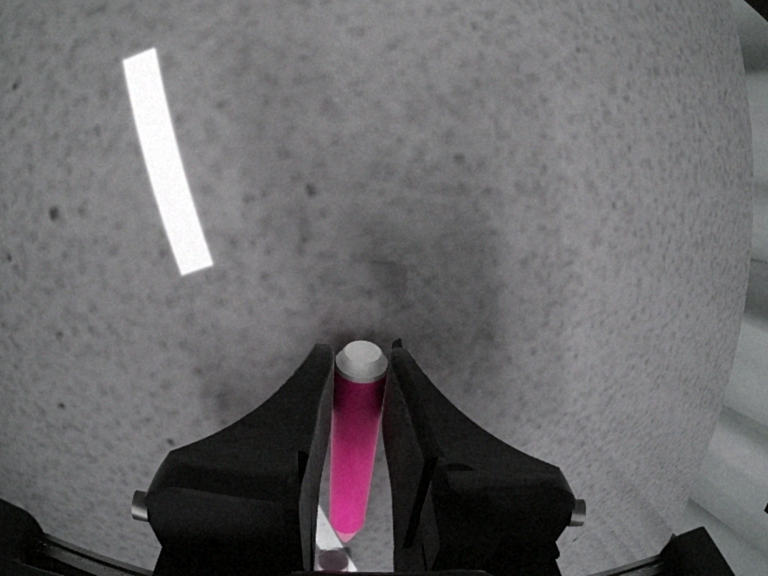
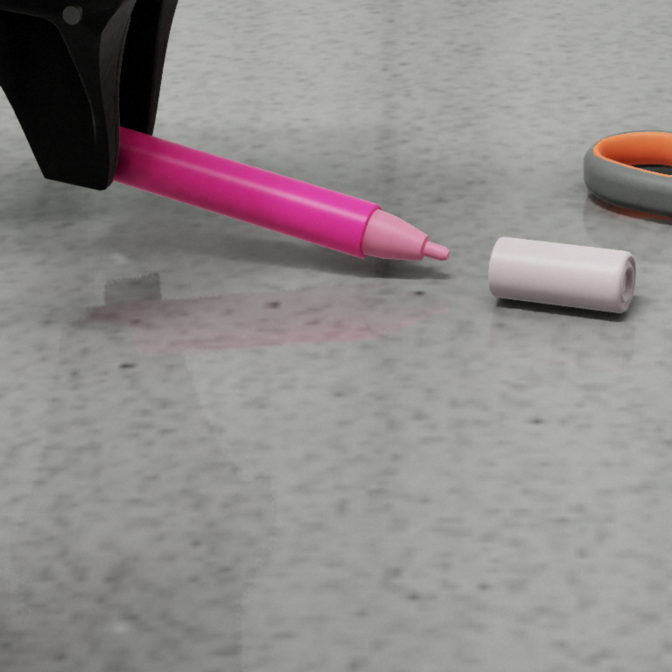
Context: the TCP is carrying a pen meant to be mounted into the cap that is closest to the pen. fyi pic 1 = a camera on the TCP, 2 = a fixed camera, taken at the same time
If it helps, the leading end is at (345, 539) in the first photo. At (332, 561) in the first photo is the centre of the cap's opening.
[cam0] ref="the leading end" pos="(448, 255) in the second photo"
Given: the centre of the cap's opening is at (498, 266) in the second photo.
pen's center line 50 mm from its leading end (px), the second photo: (281, 204)
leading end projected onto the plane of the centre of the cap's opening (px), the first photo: (344, 558)
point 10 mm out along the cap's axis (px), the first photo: (333, 550)
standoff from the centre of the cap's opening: 16.9 mm
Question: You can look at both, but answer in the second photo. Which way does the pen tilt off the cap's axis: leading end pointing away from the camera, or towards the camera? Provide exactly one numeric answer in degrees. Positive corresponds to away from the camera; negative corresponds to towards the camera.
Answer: +6
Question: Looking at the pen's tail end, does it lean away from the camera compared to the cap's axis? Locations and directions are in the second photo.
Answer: no
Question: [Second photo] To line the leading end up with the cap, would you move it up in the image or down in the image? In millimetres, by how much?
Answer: down, 1.4 mm
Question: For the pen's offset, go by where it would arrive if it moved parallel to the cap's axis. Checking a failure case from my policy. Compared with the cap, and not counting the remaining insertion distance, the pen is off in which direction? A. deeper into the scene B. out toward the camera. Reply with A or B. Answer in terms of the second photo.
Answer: A
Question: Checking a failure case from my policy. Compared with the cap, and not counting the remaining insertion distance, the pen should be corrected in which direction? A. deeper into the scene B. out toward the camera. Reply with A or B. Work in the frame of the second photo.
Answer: B
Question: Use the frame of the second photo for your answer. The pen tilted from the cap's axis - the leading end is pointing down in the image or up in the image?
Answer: down
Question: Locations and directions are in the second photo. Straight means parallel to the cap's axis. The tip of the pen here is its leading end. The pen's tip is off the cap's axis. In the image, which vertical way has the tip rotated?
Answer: Down
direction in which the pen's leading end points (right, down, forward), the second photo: [0.91, 0.30, -0.27]
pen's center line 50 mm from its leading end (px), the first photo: (349, 487)
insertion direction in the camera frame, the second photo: [0.91, 0.13, -0.39]
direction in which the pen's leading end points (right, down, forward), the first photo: [-0.11, 0.88, 0.47]
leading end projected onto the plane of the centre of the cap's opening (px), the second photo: (506, 262)
